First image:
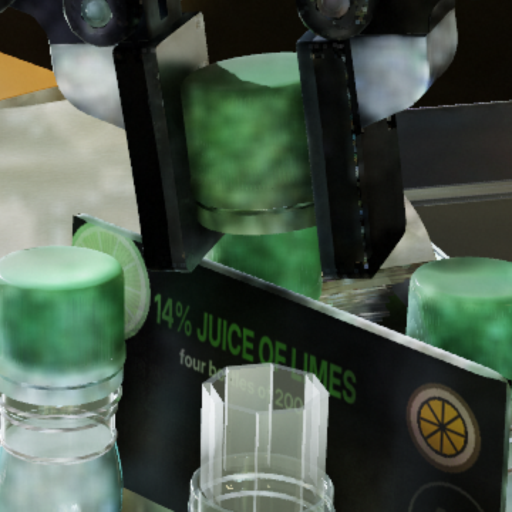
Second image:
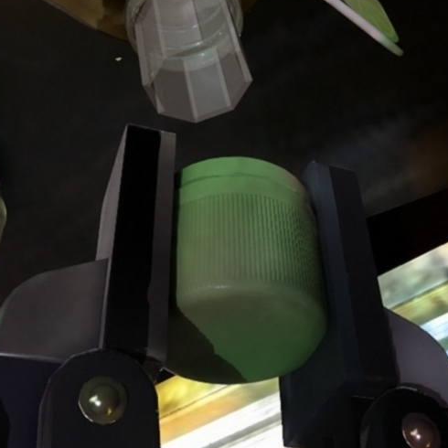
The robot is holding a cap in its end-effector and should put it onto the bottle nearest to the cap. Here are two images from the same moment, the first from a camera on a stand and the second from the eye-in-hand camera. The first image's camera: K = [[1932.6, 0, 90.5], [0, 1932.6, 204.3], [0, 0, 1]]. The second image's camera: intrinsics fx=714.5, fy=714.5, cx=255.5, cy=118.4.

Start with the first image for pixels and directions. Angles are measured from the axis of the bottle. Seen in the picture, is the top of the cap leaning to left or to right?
left
